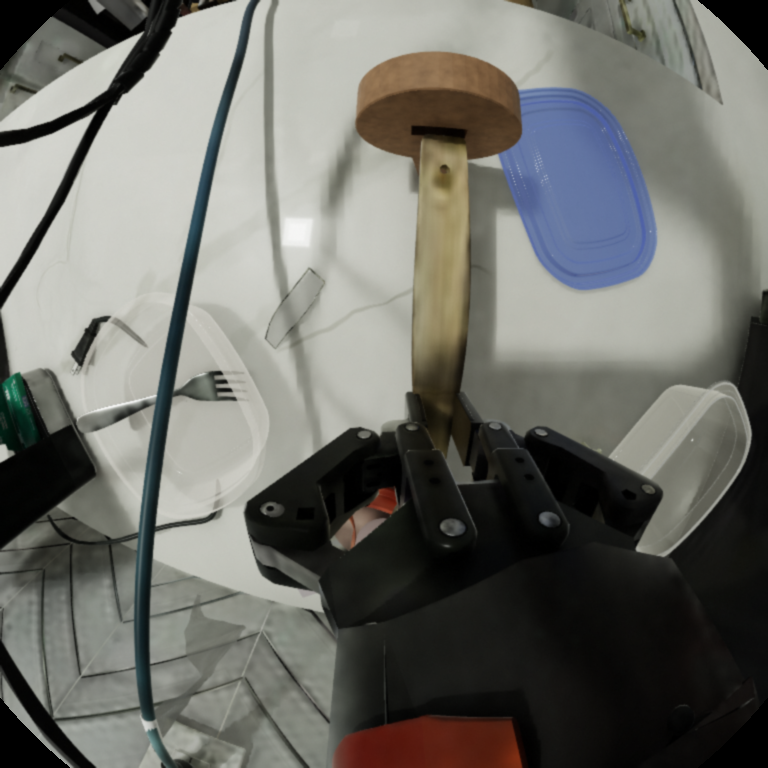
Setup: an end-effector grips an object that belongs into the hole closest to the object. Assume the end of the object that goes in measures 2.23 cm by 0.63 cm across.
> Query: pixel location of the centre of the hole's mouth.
(438, 131)

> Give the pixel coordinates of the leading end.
(443, 137)

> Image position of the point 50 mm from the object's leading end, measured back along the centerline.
(439, 230)

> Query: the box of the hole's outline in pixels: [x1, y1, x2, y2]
[410, 125, 467, 138]

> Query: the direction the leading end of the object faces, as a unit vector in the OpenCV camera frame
[0.06, -0.97, -0.25]

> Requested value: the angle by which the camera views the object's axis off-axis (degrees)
63 deg

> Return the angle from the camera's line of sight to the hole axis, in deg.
63 deg

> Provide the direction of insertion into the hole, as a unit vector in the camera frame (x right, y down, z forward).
[0.04, -0.96, -0.26]

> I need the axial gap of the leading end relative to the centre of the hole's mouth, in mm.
2.1 mm

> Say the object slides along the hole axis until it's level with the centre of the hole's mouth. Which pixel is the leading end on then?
(443, 133)

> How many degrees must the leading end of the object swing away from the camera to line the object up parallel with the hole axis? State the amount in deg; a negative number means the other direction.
-1

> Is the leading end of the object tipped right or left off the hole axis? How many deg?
right, 1 deg

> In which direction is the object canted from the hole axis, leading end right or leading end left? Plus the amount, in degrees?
right, 1 deg

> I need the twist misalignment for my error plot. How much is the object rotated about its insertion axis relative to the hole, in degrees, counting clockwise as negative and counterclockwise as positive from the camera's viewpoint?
-5°

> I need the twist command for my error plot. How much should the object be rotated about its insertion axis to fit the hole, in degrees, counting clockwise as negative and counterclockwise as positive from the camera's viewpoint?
5°

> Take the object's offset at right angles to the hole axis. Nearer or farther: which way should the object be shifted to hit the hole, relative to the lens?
Nearer

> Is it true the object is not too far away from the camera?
No

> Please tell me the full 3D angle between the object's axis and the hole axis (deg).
1 deg
